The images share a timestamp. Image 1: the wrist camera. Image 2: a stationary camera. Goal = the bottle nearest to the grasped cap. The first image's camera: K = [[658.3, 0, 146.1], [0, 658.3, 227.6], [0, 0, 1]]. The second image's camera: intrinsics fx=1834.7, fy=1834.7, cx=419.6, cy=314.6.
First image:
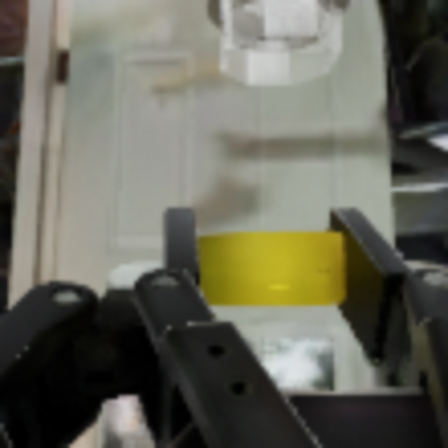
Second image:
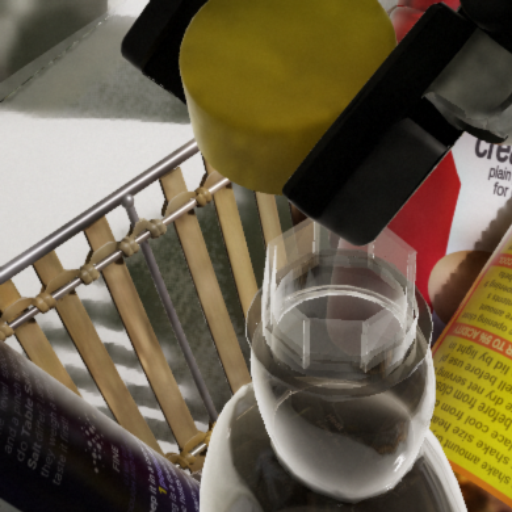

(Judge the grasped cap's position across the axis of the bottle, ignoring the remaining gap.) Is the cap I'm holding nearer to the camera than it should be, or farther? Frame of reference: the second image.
It's nearer than it should be.

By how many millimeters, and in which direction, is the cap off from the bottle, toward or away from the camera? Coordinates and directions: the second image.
4 mm toward the camera

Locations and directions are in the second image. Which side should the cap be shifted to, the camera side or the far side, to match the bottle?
The far side, 4 mm.

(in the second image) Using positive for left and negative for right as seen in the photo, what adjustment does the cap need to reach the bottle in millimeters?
-7 mm

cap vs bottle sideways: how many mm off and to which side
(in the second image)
7 mm, left

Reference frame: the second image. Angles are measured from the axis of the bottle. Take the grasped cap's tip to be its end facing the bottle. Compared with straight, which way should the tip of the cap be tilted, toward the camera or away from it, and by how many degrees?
Toward the camera, 8°

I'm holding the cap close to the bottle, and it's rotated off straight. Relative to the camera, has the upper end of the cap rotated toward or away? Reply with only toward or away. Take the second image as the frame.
toward

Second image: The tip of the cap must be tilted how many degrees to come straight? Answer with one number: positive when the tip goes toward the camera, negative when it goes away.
+8°

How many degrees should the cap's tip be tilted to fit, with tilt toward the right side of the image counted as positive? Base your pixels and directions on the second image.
-5°
